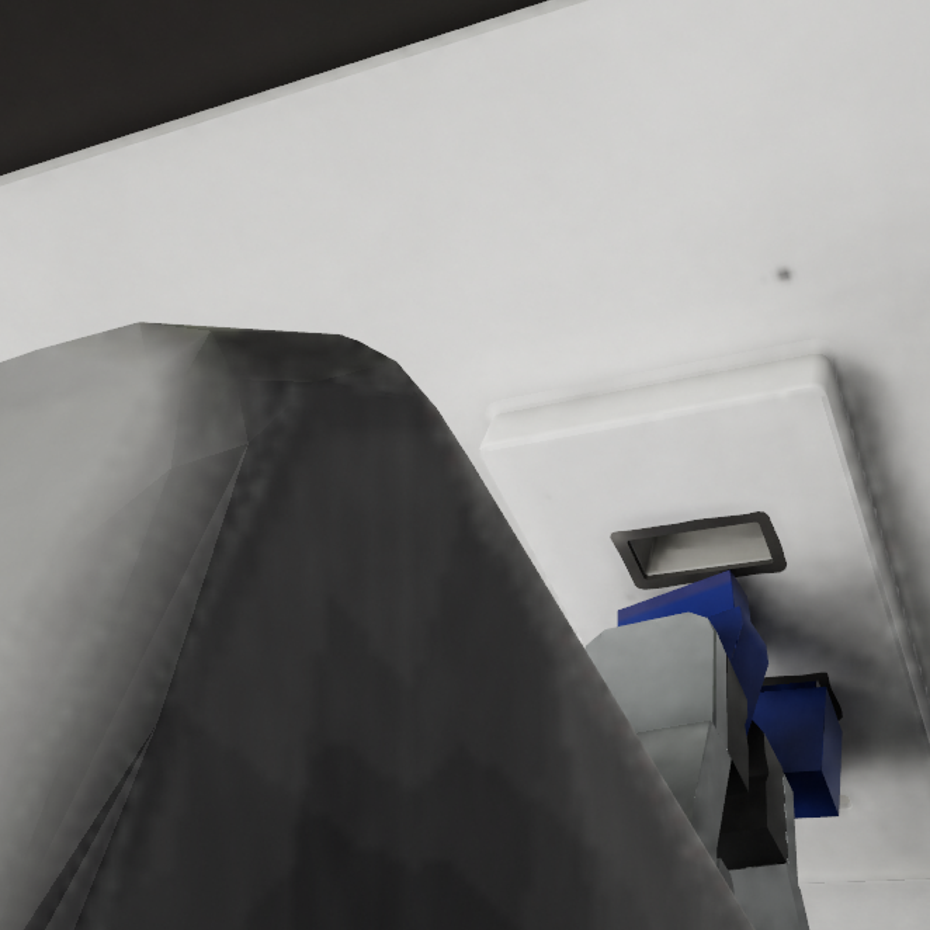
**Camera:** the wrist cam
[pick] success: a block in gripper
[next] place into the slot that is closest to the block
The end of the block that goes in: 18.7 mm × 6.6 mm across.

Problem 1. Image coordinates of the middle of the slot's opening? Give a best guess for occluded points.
(699, 551)

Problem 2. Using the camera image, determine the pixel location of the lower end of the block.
(682, 603)

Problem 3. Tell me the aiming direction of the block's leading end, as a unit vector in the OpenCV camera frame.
[-0.04, -0.65, 0.76]

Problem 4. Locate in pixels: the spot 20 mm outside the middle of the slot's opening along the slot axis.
(680, 655)

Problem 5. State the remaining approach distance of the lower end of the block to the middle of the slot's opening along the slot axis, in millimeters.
3.0 mm

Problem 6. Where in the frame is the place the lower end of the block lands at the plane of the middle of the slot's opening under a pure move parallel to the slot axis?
(685, 589)

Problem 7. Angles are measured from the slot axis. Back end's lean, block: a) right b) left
a

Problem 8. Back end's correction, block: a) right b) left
b

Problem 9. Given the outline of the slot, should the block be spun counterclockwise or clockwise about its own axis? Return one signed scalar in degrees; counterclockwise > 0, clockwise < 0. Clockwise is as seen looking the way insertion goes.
-7

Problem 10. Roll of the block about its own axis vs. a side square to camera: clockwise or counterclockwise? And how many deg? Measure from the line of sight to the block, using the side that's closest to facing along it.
Counterclockwise, 23 degrees

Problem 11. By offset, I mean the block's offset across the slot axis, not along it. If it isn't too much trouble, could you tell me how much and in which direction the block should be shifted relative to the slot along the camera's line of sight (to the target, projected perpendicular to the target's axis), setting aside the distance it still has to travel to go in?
8.5 mm toward the camera

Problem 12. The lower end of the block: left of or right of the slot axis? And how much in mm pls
Left, 1.1 mm

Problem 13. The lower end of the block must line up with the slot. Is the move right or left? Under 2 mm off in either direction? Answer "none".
none

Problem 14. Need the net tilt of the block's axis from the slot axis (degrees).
11 degrees
